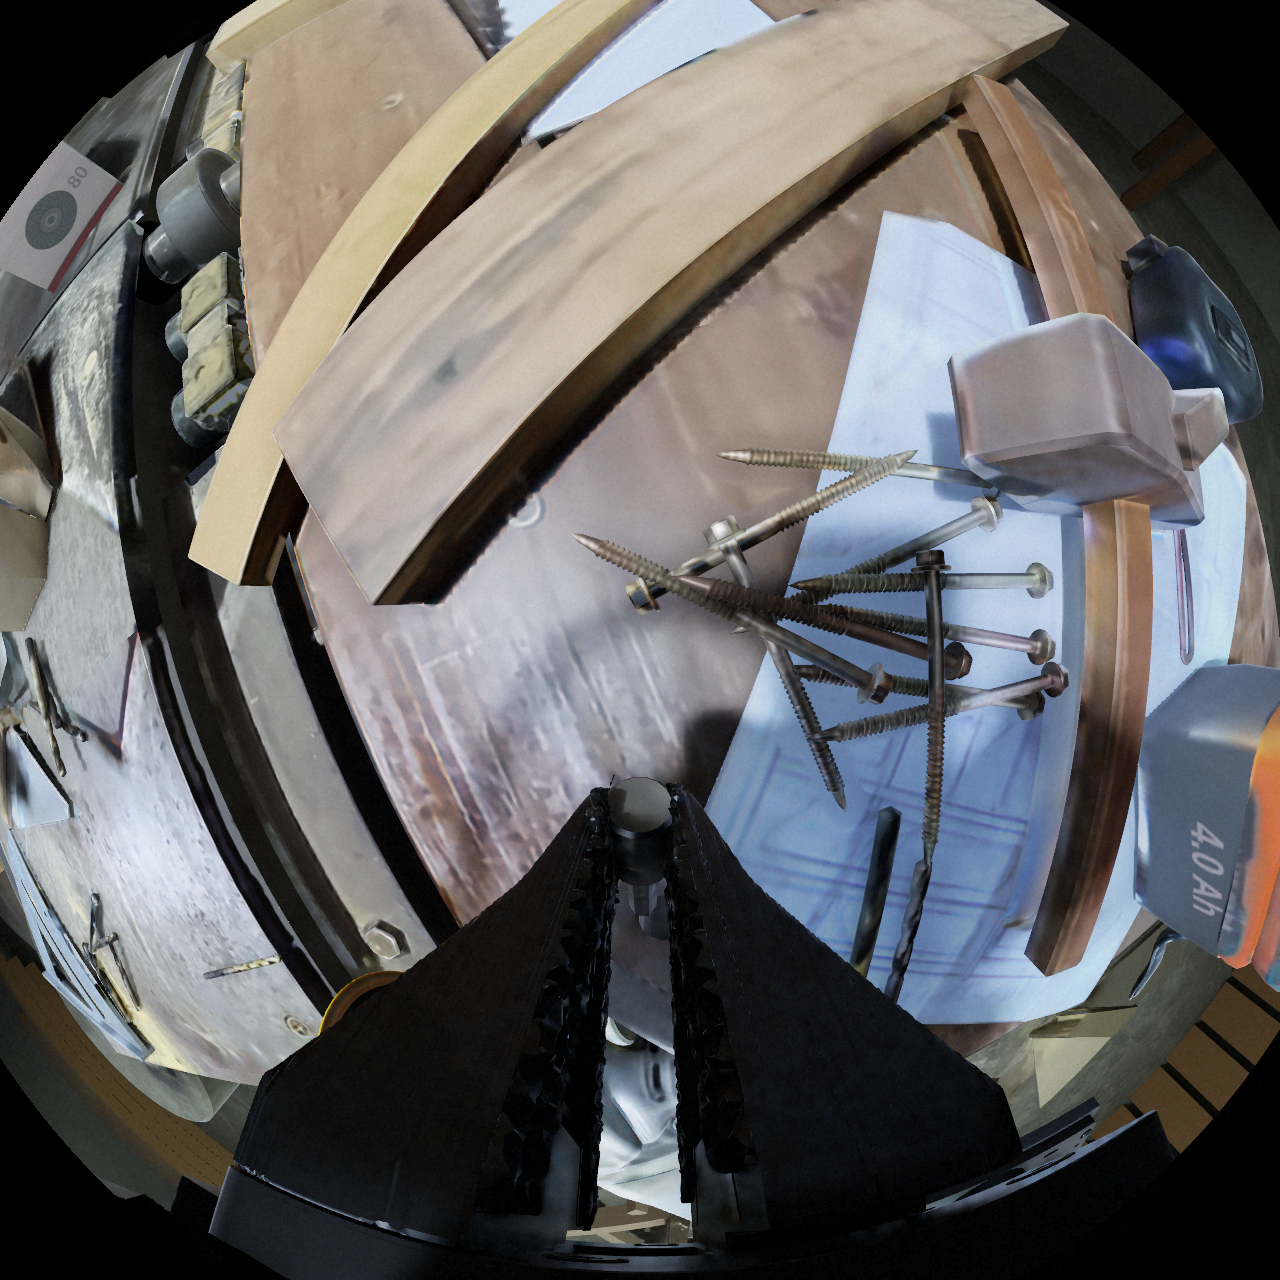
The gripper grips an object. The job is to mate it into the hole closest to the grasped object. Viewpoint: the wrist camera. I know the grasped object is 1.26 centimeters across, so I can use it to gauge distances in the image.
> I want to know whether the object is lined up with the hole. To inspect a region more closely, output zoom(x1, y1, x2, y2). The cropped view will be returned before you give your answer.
zoom(520, 690, 800, 970)
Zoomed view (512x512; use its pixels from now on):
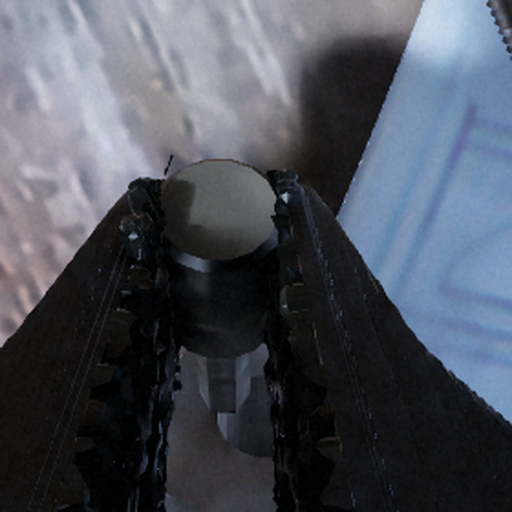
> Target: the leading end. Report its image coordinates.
[224, 395]
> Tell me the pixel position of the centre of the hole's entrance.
[268, 415]
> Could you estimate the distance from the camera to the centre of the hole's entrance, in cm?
13.2 cm
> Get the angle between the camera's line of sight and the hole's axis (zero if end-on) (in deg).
32 degrees
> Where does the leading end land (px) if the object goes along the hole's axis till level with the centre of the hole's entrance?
[225, 405]
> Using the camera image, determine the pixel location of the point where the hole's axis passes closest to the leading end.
[268, 404]
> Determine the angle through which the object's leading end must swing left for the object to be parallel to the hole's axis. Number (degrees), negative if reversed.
0
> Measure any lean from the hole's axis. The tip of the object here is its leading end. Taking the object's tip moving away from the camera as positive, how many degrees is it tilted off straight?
12°
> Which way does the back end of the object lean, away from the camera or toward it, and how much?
Toward the camera, 12 degrees.
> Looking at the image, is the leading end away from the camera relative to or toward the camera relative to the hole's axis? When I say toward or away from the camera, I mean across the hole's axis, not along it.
away
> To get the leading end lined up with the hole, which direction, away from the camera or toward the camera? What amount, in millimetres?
toward, 1 mm
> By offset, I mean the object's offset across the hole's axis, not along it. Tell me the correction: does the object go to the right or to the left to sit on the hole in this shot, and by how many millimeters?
To the right, 6 millimeters
